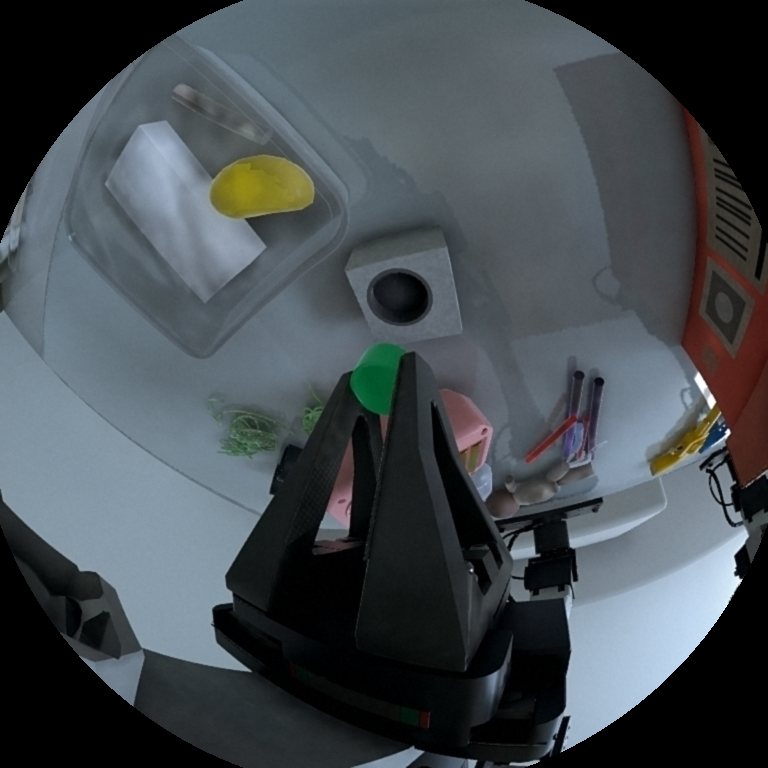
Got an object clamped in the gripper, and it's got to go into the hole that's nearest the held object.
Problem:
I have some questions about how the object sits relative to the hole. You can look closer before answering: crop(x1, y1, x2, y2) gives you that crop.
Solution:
crop(280, 250, 500, 470)
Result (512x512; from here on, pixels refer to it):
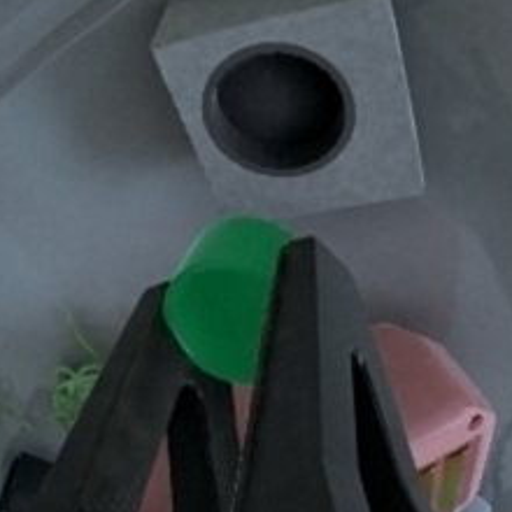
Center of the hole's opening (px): (278, 114)
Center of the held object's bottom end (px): (254, 278)
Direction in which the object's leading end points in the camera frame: [0.26, -0.61, 0.75]
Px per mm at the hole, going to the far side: 4.9
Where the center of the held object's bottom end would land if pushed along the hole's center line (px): (263, 168)
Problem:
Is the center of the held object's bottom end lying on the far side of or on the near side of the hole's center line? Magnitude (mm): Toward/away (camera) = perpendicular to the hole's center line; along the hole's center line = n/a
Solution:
Far side, 11.8 mm
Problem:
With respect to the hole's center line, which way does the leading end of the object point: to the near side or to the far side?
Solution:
Far side
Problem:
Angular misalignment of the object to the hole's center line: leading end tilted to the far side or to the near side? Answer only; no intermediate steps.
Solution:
Far side
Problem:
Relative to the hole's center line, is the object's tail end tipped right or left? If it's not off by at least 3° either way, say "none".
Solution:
Left
